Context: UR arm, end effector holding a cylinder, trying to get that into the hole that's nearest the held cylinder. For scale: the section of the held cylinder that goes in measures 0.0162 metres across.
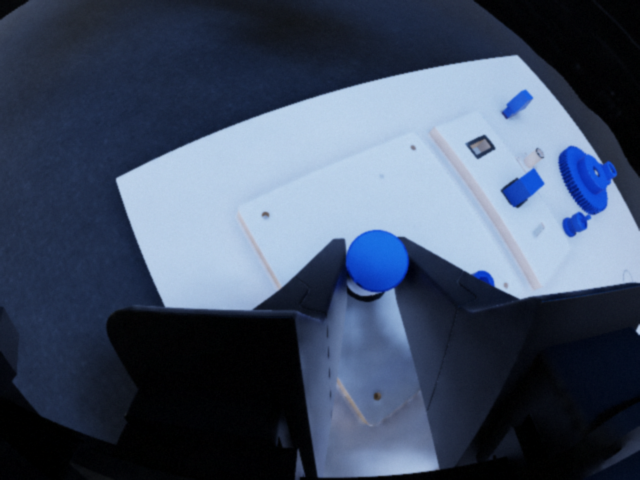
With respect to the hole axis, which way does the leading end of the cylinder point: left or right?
right
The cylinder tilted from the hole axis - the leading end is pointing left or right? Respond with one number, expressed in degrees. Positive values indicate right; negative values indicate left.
+15
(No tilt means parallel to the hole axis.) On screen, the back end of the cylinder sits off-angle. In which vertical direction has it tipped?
Down
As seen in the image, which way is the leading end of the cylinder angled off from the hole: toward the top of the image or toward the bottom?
top
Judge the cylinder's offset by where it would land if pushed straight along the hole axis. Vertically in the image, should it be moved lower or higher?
Higher
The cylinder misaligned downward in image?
Yes
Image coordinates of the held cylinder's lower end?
(365, 276)
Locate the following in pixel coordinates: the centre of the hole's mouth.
(365, 277)
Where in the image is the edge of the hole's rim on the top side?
(364, 257)
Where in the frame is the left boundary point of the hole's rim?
(346, 276)
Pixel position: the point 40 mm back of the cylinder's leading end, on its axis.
(373, 264)
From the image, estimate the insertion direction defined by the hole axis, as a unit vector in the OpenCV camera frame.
[-0.19, 0.33, 0.92]
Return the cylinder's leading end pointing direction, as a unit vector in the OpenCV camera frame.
[0.08, 0.19, 0.98]
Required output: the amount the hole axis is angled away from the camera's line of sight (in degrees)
23 degrees
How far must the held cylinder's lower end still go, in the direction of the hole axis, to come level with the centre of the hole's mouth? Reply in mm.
7 mm
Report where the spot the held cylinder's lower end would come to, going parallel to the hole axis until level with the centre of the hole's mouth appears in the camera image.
(359, 279)
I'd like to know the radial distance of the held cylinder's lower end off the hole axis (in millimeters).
3 mm
